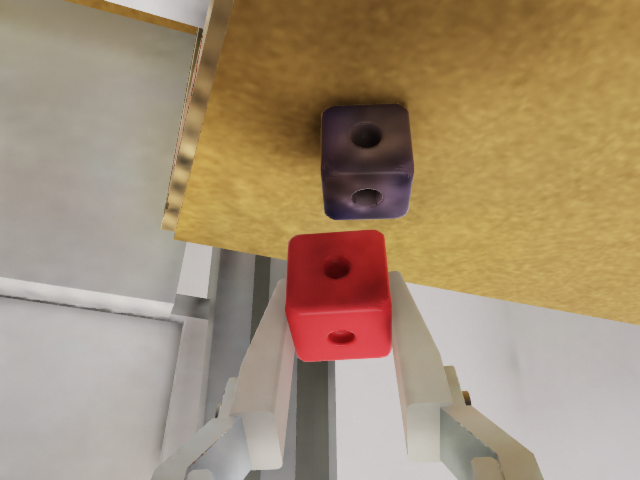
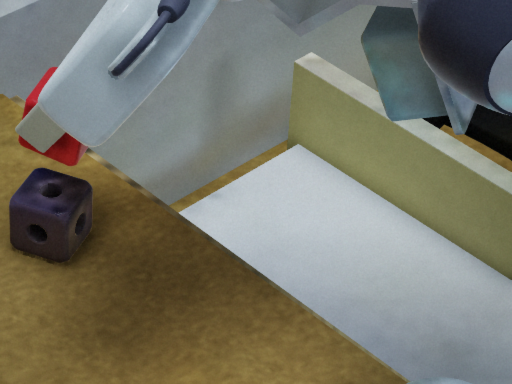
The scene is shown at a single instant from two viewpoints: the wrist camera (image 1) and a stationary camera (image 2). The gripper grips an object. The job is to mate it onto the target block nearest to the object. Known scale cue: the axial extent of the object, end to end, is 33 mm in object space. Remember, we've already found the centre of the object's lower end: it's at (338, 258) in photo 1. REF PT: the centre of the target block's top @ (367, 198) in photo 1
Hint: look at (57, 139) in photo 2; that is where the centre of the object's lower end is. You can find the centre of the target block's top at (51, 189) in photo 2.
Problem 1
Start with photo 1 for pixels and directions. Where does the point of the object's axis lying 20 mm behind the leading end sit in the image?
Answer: (340, 304)

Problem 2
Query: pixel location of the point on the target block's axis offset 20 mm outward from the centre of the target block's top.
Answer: (369, 243)

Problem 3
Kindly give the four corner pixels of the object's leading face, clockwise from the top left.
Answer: (288, 232), (382, 225), (383, 282), (300, 287)

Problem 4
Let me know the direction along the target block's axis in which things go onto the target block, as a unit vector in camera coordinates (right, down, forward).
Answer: [0.00, -0.86, 0.50]

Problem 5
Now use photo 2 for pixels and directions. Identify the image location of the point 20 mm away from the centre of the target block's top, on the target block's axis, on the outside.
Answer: (50, 160)

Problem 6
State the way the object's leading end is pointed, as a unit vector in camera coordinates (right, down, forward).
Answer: [-0.22, 0.70, 0.68]

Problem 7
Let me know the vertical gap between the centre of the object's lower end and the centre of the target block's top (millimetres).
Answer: 25 mm

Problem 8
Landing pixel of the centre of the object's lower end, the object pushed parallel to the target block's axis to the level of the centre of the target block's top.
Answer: (57, 176)

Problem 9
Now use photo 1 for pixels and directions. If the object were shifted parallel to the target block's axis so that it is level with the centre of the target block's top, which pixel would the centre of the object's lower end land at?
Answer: (337, 202)

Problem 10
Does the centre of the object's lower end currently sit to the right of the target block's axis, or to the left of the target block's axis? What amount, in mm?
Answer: left, 11 mm

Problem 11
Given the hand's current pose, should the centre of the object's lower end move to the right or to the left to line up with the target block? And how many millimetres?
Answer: right, 11 mm

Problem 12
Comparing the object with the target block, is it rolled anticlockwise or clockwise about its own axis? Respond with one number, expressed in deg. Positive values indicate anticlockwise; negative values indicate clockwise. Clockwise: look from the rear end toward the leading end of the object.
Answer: 2

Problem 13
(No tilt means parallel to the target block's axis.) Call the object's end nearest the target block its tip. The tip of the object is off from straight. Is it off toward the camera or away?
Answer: away

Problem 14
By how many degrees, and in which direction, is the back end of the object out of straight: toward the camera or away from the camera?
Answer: 10°, toward the camera

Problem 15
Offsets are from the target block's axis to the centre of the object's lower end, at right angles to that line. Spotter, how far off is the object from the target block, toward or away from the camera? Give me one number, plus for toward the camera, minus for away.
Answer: -1 mm

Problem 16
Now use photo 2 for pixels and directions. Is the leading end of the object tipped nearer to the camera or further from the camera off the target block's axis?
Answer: further

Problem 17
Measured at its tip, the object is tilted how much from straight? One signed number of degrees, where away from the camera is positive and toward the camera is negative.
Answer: +6°
